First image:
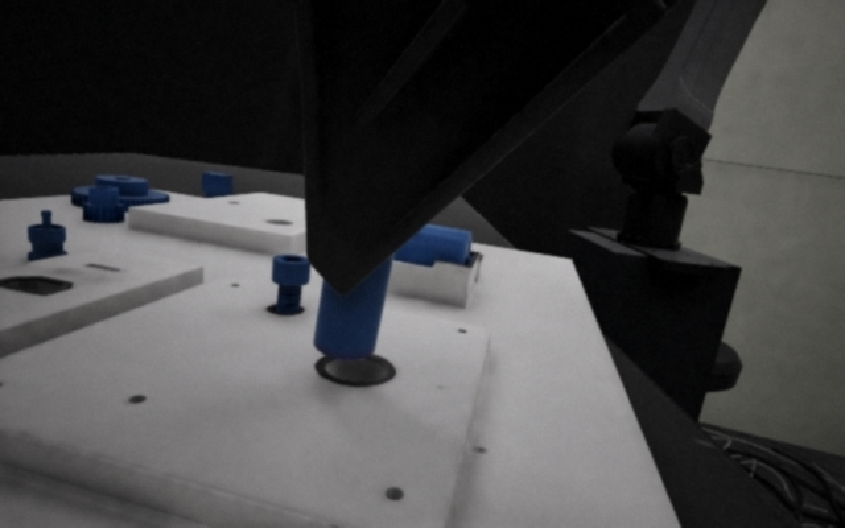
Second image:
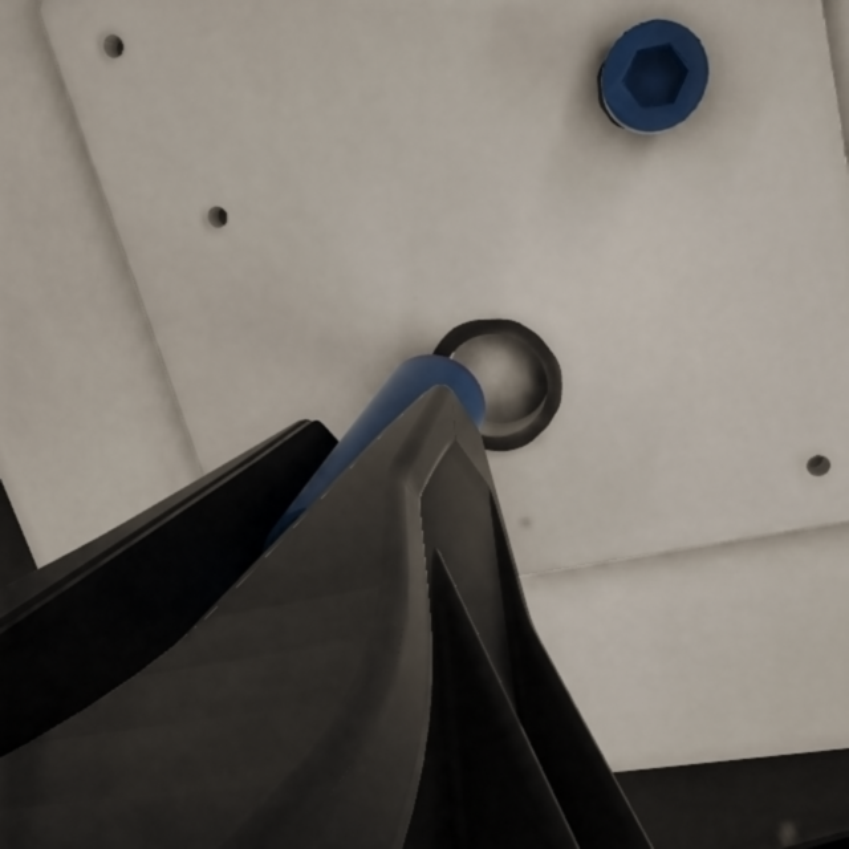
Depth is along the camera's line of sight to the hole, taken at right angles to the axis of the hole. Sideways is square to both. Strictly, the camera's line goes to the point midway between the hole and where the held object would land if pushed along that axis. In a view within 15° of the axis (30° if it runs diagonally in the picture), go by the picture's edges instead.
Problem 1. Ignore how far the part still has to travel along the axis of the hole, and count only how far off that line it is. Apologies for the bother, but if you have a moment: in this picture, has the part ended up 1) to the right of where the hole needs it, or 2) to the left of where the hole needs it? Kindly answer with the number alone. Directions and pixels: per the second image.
2
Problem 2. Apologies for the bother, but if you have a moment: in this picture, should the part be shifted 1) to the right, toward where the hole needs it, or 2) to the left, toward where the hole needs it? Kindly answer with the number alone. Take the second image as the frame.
1
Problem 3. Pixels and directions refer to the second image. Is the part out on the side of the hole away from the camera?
Yes
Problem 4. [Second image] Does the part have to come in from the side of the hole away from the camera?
Yes
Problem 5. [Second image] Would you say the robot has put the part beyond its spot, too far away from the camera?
Yes
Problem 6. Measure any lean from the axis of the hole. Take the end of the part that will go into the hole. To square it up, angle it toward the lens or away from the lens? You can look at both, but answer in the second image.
Away from the lens
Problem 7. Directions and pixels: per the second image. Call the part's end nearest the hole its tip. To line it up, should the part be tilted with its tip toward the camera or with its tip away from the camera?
Tilt it 6° with its tip away from the camera.
